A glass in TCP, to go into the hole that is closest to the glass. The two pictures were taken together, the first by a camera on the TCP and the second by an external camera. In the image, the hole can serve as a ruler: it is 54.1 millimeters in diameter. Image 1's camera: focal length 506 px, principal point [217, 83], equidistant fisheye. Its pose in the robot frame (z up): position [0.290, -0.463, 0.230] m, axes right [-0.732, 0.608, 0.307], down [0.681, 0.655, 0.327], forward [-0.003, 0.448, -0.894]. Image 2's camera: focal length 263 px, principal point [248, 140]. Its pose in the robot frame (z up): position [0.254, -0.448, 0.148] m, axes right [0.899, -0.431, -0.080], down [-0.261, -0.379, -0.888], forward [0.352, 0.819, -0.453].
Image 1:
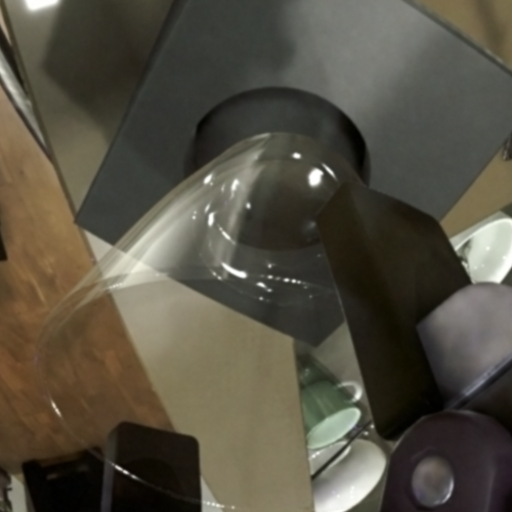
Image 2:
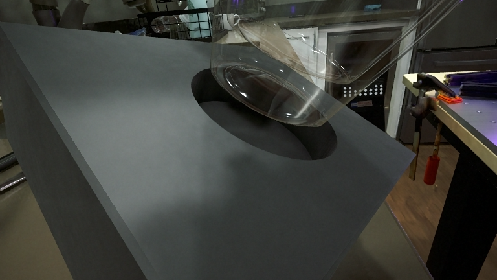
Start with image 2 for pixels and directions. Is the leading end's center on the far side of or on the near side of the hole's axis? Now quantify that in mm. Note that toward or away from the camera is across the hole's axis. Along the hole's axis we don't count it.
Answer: Far side, 6.8 mm
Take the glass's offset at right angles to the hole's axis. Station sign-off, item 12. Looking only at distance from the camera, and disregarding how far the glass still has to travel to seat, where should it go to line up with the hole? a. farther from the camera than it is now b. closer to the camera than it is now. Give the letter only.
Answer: b
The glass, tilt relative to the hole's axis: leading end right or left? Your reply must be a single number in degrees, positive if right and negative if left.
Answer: -1
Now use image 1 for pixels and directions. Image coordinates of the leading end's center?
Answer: [281, 201]
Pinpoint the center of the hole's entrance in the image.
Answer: [276, 176]
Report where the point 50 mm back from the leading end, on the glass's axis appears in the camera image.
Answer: [261, 329]
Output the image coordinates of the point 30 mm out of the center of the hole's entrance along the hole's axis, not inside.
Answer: [267, 238]
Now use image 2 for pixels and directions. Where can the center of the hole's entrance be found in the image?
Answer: [267, 106]
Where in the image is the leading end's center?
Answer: [269, 91]
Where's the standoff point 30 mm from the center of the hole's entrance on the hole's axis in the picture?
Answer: [310, 20]
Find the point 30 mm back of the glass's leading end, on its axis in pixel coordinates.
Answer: [311, 7]
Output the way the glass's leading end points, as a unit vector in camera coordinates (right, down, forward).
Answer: [-0.39, 0.76, 0.52]
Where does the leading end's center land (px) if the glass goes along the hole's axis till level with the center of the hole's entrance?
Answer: [266, 97]
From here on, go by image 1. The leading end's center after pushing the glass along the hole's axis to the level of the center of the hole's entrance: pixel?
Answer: [281, 196]
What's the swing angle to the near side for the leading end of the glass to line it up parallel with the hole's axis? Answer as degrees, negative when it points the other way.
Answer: 0
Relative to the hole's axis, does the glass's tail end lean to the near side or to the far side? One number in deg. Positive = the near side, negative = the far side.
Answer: 0
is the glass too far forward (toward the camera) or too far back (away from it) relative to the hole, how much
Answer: too far back, 6.7 mm
